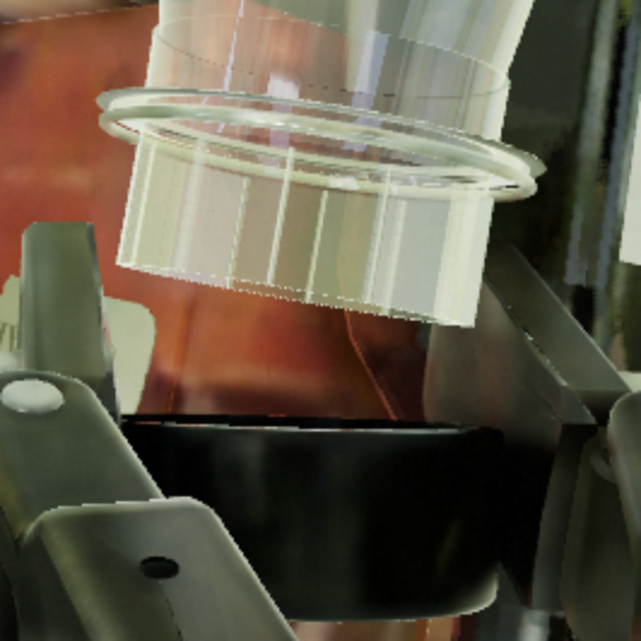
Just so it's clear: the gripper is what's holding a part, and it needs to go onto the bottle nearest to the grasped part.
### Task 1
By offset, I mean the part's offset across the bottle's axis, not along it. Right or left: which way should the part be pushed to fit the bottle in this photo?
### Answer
It should be pushed to the left.
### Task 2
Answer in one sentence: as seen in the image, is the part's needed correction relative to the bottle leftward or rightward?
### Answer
Its needed correction is leftward.
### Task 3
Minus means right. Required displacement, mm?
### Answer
1.6 mm
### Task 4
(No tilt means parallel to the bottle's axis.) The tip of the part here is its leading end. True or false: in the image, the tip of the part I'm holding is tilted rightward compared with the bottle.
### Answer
False
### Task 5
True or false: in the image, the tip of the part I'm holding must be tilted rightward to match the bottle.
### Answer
True
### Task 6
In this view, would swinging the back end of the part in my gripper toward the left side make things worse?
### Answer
No
